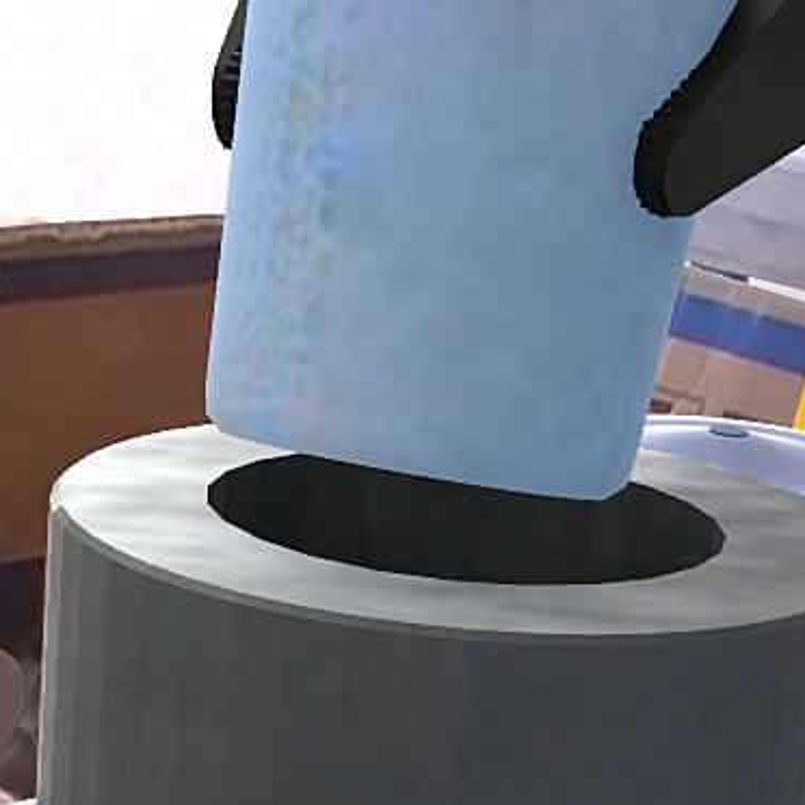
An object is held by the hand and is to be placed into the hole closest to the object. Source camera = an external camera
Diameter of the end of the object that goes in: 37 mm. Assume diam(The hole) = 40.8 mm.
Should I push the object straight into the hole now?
No. Tilt the object's upper end 5.1° left and 10.7° towards the camera, pivoting on its lower end. Move the object 4 mm right and 3 mm away from the camera. Then guide it straight in.
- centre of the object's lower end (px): (412, 464)
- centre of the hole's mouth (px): (465, 510)
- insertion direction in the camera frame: [-0.07, 0.95, 0.29]
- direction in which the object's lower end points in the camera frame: [-0.17, 0.98, 0.11]
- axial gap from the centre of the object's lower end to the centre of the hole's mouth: 4 mm
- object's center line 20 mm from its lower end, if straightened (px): (434, 206)
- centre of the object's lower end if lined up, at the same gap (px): (469, 460)
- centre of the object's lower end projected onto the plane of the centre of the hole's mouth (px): (407, 514)
